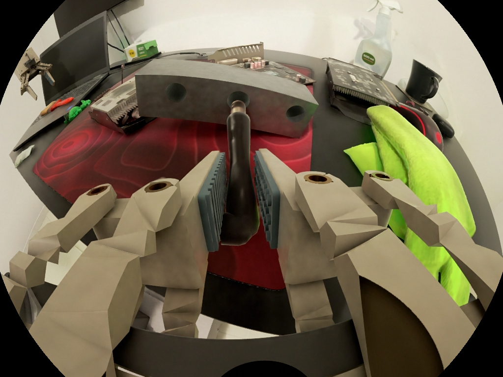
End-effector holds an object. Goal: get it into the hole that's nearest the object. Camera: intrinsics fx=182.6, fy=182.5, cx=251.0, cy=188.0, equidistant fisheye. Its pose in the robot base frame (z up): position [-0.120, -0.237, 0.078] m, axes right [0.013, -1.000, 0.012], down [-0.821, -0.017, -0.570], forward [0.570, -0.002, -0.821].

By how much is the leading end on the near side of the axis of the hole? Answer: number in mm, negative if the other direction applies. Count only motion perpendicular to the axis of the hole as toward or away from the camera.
-2.9

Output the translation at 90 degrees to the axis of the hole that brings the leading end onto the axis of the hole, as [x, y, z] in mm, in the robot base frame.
[0.0, -0.3, 2.9]

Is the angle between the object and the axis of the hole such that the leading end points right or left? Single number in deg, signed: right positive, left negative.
0

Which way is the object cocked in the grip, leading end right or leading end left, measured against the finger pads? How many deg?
1° right

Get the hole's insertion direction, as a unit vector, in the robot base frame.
[1.00, 0.07, 0.00]

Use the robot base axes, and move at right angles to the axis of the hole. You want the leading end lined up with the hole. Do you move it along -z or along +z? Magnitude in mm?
2.9 mm +z

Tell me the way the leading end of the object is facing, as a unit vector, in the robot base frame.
[1.00, 0.07, 0.00]

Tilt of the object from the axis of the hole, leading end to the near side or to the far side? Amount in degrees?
0°

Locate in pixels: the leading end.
(238, 105)

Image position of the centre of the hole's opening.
(238, 100)

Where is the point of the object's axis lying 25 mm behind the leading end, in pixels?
(238, 122)

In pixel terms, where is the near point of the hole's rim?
(238, 91)

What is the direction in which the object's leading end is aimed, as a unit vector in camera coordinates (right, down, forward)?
[-0.06, -0.82, 0.57]

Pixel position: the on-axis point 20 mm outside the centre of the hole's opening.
(238, 113)

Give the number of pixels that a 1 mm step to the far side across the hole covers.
1.1

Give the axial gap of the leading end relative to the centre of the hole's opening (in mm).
1.9

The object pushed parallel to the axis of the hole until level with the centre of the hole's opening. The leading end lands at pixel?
(238, 104)

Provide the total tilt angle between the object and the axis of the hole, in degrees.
0
